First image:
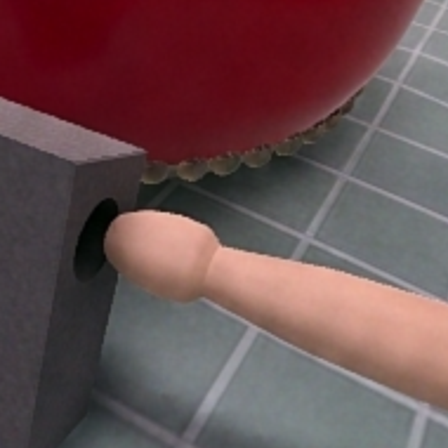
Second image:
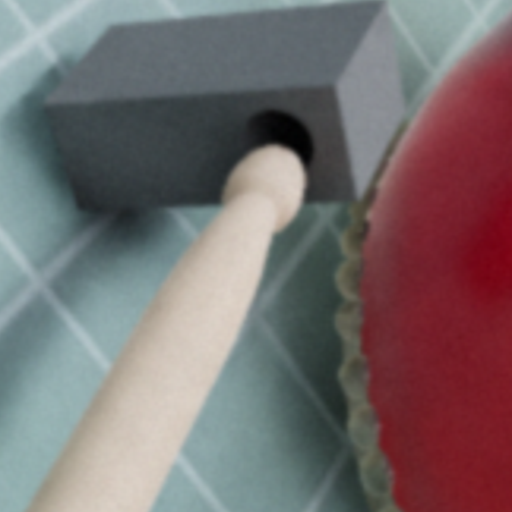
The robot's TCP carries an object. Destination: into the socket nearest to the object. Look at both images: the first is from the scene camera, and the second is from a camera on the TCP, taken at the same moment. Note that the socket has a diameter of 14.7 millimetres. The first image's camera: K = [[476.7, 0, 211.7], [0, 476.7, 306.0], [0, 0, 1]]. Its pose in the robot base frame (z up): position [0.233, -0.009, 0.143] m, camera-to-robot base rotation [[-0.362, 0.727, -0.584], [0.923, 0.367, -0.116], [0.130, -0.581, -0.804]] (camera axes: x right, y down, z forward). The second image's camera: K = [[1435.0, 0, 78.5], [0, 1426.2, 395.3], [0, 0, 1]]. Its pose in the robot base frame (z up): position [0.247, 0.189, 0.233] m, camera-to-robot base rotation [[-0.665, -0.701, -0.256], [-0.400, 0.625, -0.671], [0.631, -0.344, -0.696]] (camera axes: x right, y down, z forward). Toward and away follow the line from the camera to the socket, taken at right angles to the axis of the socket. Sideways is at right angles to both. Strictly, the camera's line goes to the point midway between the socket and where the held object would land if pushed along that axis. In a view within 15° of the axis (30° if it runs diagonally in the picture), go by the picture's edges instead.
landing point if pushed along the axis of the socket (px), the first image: (107, 233)
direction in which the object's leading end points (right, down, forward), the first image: [-0.93, -0.35, 0.12]
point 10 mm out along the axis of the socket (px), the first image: (152, 262)
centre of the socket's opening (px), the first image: (97, 240)

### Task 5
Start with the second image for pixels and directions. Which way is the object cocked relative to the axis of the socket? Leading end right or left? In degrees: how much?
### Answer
left, 1°
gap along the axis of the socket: 0.7 mm
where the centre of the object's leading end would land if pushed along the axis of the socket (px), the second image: (282, 159)
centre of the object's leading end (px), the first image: (110, 235)
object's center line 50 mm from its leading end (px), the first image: (396, 339)
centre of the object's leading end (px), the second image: (281, 161)

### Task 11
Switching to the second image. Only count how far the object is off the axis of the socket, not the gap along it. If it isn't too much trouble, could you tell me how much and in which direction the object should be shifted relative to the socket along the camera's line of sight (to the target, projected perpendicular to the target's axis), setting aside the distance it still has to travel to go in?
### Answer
2.3 mm toward the camera

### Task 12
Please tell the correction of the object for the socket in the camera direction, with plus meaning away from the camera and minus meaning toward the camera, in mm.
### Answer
-2.3 mm
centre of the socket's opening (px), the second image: (276, 144)
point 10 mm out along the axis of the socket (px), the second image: (259, 171)
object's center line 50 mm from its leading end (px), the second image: (196, 314)
